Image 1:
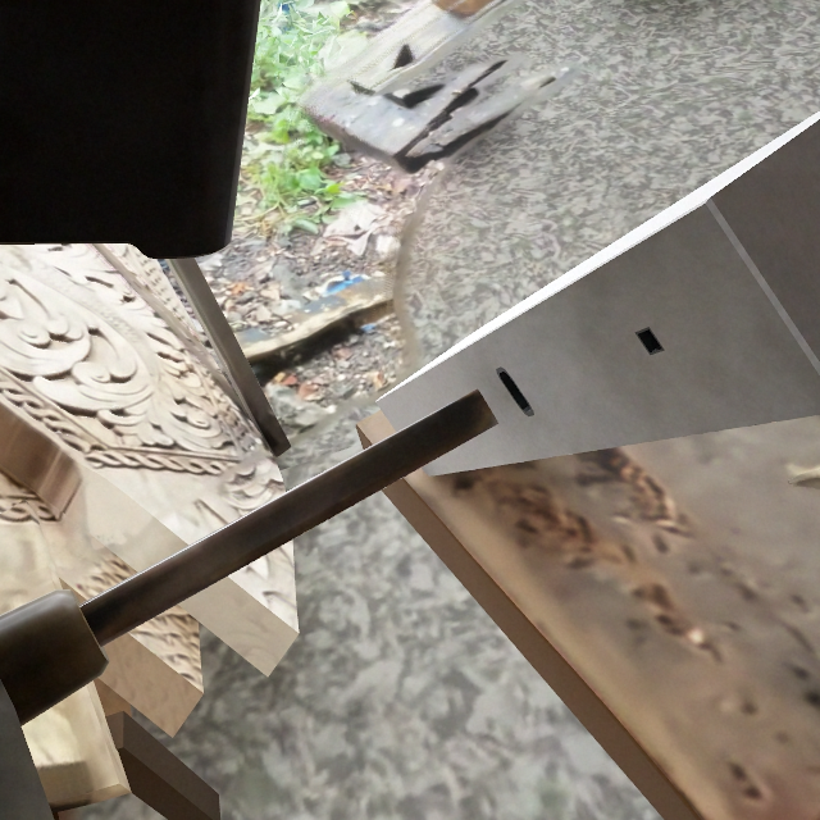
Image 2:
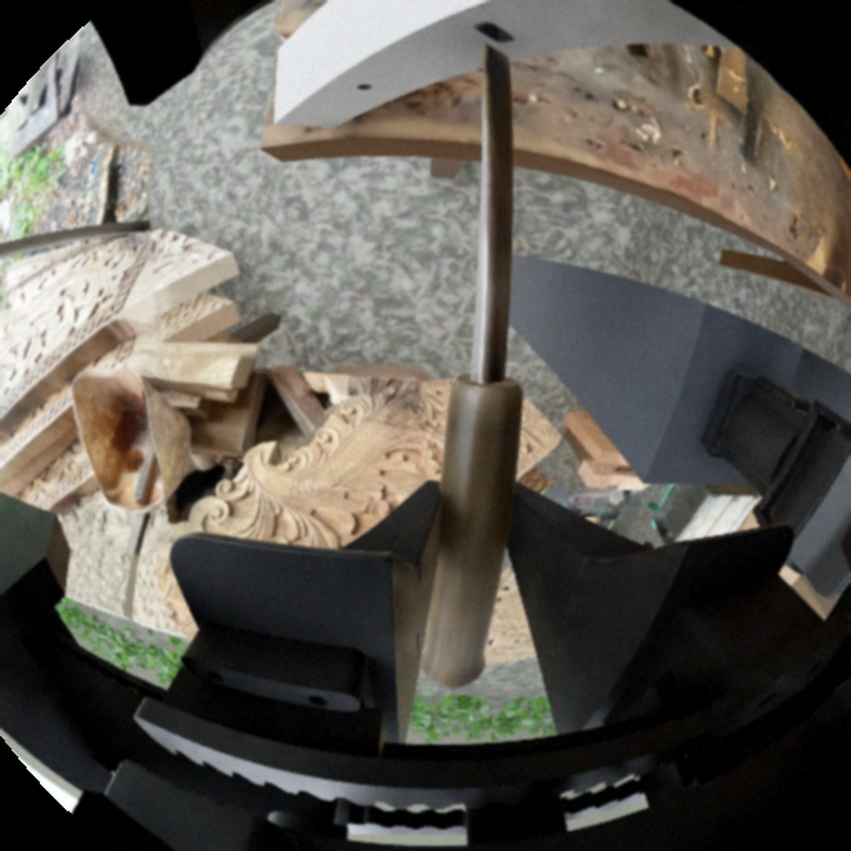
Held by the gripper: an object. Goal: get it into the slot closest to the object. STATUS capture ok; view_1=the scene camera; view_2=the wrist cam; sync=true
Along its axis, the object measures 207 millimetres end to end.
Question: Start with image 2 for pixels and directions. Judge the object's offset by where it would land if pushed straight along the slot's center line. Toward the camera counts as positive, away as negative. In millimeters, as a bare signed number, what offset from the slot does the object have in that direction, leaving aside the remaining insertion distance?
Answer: 1.5
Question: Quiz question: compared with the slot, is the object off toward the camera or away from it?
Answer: Toward it
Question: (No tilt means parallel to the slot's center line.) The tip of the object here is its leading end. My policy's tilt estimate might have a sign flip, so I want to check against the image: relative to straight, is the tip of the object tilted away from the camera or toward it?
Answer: The tip is tilted away from the camera.
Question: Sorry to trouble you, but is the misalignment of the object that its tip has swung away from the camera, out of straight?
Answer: Yes
